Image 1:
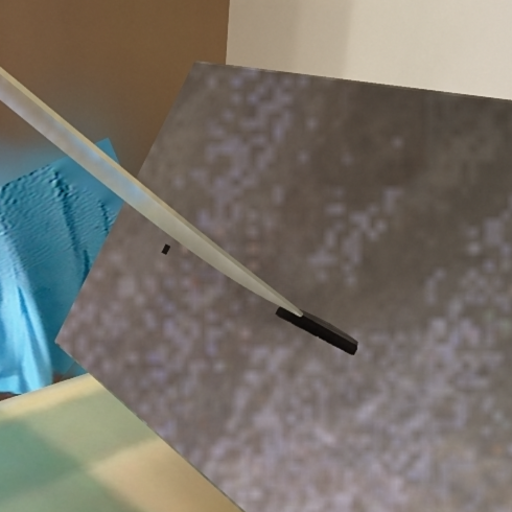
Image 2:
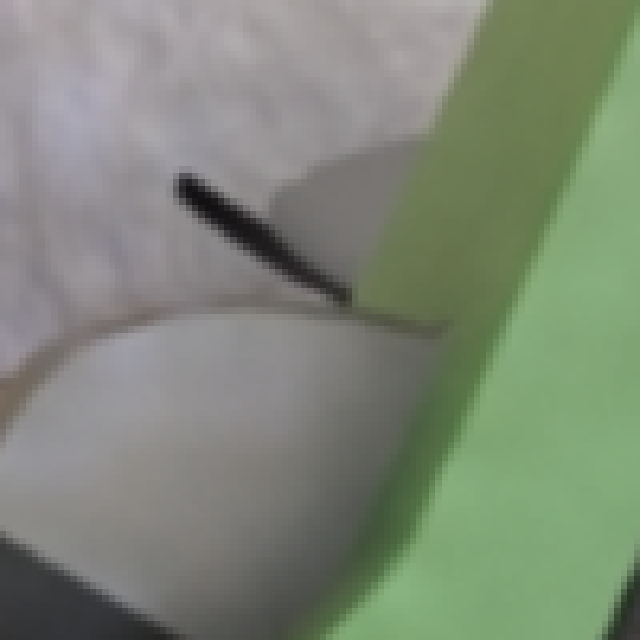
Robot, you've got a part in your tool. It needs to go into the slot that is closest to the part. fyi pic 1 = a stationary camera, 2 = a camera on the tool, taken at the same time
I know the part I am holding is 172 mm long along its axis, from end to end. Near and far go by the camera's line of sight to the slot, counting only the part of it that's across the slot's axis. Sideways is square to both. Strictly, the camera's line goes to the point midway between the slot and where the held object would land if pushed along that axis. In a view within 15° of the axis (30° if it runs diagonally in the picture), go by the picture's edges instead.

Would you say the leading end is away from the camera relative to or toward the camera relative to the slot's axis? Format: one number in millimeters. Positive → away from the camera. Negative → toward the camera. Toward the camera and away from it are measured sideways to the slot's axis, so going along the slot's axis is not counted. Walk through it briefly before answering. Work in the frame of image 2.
Image 2: leading end at (327, 272), slot at (271, 247)
Image 1: leading end at (286, 308), slot at (316, 326)
Let g be the gap along the axis, d the offset away from image 2's camera, and s the offset downward in image 2
s ≈ 3.2 mm
In image 2 it looks 2.8 mm out along the axis: 0.37 g + 0.93 d - 0.02 s = 2.8
In image 1 it looks 4.8 mm out along the axis: 0.67 g + 0.42 d + 0.61 s = 4.8
Solving: g = 3.1 mm, d = 1.8 mm
=> 1.8
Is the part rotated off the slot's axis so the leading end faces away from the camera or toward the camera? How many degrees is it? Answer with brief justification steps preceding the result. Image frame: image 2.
Leading end at (327, 272)
10 mm back along its center line: (368, 253)
If it were straight, that would be at (381, 250)
The difference has a component of 12.5 px toward the camera
At about 13.89 px/mm, that's 12.5 / 13.89 = 0.9 mm
Its rear end leans asin(0.9 / 10) = 5° that way, so its leading end points away from the camera
=> away, 5°
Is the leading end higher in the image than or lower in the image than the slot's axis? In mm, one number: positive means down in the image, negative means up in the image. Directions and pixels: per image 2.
3.2
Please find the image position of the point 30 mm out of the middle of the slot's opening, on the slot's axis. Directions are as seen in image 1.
(154, 236)
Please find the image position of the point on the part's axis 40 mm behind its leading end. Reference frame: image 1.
(64, 153)
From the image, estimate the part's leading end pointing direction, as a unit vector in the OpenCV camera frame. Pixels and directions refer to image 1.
[0.61, 0.31, 0.73]
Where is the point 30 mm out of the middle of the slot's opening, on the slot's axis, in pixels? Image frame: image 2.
(439, 170)
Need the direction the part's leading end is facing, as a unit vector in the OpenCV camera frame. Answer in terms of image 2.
[-0.26, 0.30, 0.92]
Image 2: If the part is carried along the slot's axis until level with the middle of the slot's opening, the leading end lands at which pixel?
(311, 278)
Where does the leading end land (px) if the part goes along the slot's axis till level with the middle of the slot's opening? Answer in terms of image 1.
(300, 315)
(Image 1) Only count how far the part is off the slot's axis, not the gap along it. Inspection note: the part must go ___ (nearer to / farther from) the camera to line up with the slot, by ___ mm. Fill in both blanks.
Nearer to, 3.7 mm
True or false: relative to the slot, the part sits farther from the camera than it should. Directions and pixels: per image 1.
True
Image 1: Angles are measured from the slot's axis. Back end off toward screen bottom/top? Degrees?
Toward screen top, 4°
